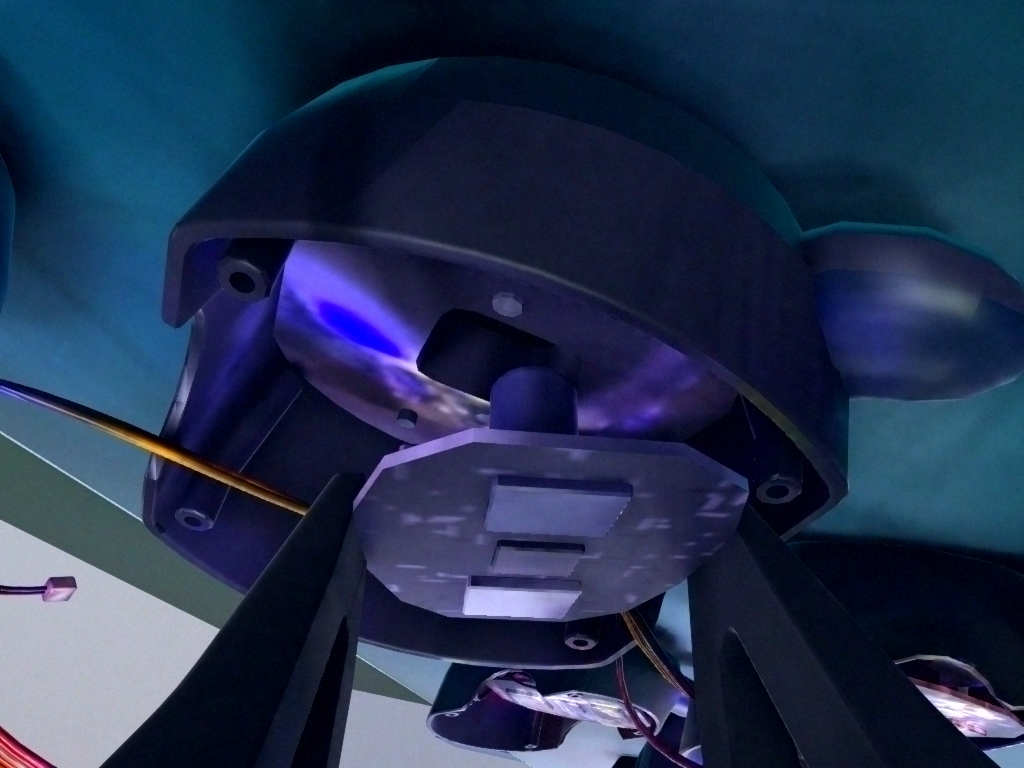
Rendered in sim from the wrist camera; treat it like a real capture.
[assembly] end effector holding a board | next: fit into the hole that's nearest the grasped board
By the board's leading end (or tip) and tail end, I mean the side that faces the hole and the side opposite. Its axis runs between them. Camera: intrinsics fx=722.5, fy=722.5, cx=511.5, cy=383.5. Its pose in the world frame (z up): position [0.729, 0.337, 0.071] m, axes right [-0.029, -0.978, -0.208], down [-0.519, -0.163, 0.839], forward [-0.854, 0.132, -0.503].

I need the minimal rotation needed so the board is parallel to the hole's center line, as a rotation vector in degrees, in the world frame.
[-11, 1, 0]
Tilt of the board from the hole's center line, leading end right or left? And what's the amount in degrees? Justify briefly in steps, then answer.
Leading end at [533, 384]
20 mm back along its center line: [532, 522]
If it were straight, that would be at [502, 518]
The difference has a component of 30.3 px right
At about 7.97 px/mm, that's 30.3 / 7.97 = 3.8 mm
Its tail end leans asin(3.8 / 20) = 11° that way, so its leading end points left
Answer: Left, 11 deg
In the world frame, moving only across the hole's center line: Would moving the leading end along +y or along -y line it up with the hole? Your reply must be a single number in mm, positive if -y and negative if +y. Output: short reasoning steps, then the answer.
Move right ≈ -5.7 mm, along [-0.15, -0.99, 0.00]
Move farther from the camera ≈ 0.6 mm, along [-0.99, 0.15, 0.00]
y: -5.7 × -0.99 + 0.6 × 0.15 = 5.7 mm
Answer: -5.7
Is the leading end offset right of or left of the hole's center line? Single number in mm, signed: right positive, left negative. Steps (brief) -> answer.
Leading end at [533, 384], hole at [496, 366]
Gap along the axis ≈ 1.8 mm
Pushed straight in, it lands at [535, 373]
Its miss has a component of 40.1 px right
Scale that way ≈ 7.09 px/mm
Offset = 40.1 / 7.09 = 5.7 mm
Answer: 5.7
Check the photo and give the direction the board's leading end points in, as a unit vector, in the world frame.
[0.01, 0.19, -0.98]
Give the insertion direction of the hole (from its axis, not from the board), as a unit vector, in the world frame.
[0.00, 0.00, -1.00]
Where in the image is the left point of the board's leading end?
[490, 381]
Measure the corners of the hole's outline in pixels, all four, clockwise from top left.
[448, 299], [596, 360], [534, 419], [408, 371]
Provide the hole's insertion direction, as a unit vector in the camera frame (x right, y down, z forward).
[0.21, -0.84, 0.50]
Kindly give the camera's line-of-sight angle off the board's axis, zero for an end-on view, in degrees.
60 deg
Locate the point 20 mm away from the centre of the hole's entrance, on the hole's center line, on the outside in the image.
[462, 495]
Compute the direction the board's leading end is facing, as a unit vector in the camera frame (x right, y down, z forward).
[0.02, -0.86, 0.51]
